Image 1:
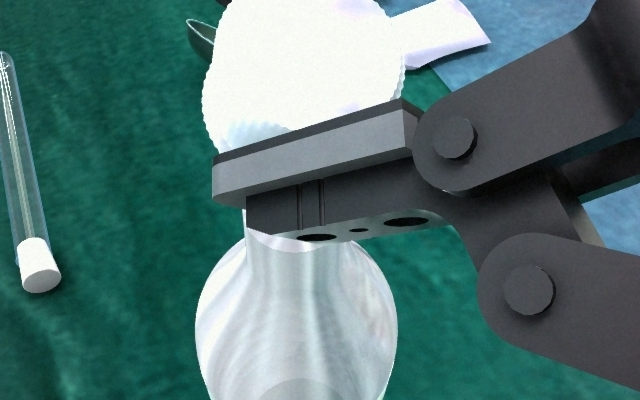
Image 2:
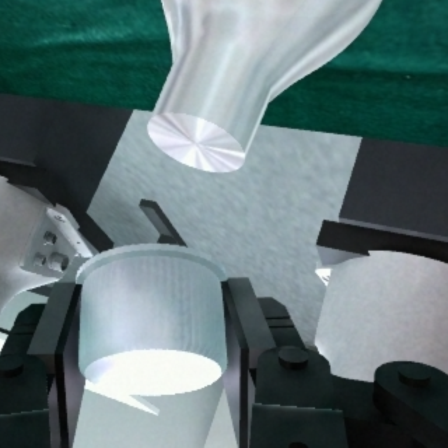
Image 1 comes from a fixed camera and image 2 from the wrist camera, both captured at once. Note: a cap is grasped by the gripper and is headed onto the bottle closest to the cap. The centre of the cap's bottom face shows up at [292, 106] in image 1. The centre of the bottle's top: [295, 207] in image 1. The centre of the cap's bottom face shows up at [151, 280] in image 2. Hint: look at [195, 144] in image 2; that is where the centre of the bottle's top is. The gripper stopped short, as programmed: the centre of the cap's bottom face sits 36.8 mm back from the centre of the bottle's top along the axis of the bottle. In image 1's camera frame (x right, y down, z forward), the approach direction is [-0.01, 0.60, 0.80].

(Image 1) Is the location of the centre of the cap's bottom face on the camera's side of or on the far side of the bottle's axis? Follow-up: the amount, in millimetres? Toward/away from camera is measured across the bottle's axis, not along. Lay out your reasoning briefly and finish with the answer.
Image 1: leading end at [292, 106], bottle at [295, 207]
Image 2: leading end at [151, 280], bottle at [195, 144]
Let g be the gap along the axis, d the offset away from image 1's camera, and s the offset to the right in image 1
s ≈ 0.1 mm
In image 1 it looks 19.7 mm out along the axis: 0.59 g + 0.8 d = 19.7
In image 2 it looks 32.6 mm out along the axis: 0.89 g + 0.06 d - 0.45 s = 32.6
Solving: g = 36.9 mm, d = -2.6 mm
Answer: camera's side, 2.6 mm
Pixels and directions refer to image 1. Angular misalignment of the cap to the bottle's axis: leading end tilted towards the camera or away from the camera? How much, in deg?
away, 22°
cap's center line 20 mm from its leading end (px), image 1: [312, 56]
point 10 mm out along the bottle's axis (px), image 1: [294, 181]
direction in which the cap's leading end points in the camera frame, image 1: [-0.21, 0.26, 0.94]
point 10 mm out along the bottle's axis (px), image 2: [181, 178]
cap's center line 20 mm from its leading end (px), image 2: [152, 365]
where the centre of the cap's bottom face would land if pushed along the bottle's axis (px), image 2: [205, 147]
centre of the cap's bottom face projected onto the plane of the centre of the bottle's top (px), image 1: [296, 216]
